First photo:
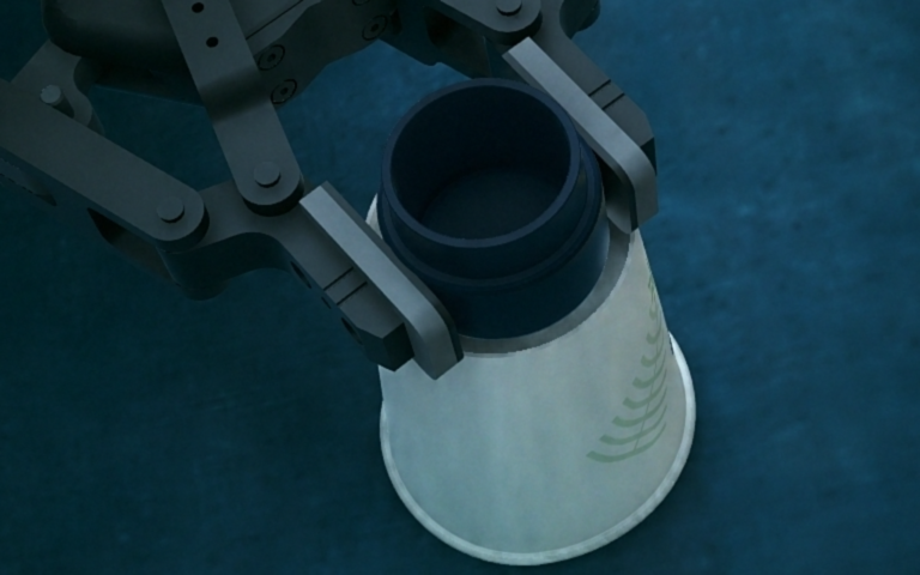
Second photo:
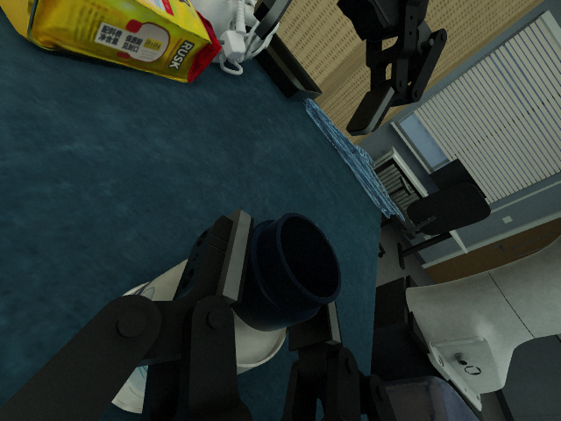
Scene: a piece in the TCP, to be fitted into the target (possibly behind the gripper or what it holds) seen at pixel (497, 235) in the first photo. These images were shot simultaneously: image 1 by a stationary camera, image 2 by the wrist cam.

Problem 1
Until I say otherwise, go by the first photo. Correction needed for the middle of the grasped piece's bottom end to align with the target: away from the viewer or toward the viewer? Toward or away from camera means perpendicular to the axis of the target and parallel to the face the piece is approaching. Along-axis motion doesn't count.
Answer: Away

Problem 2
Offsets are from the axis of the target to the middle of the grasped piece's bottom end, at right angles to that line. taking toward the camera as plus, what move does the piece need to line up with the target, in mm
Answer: -6 mm

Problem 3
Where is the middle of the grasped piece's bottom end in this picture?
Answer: (501, 247)

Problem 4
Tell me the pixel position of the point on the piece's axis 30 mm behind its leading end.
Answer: (480, 163)

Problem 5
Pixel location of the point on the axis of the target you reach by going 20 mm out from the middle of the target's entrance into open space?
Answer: (486, 181)

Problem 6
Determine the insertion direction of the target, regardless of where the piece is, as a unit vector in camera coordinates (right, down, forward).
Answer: [0.12, 0.48, 0.87]

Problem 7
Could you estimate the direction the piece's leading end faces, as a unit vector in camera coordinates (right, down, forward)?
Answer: [0.14, 0.48, 0.86]

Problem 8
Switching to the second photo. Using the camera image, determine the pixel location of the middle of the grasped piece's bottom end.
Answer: (259, 281)

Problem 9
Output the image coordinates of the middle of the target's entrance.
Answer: (246, 294)

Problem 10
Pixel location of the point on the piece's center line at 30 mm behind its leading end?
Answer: (309, 254)

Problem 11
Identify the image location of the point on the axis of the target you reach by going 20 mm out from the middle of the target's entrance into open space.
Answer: (277, 278)

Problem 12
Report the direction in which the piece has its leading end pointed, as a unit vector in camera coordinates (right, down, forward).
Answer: [-0.68, 0.49, 0.54]

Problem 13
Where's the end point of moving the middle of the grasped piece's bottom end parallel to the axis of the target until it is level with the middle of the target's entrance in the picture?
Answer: (252, 285)

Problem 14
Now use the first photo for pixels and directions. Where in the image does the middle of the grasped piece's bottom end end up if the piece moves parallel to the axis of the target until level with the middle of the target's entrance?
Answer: (504, 260)
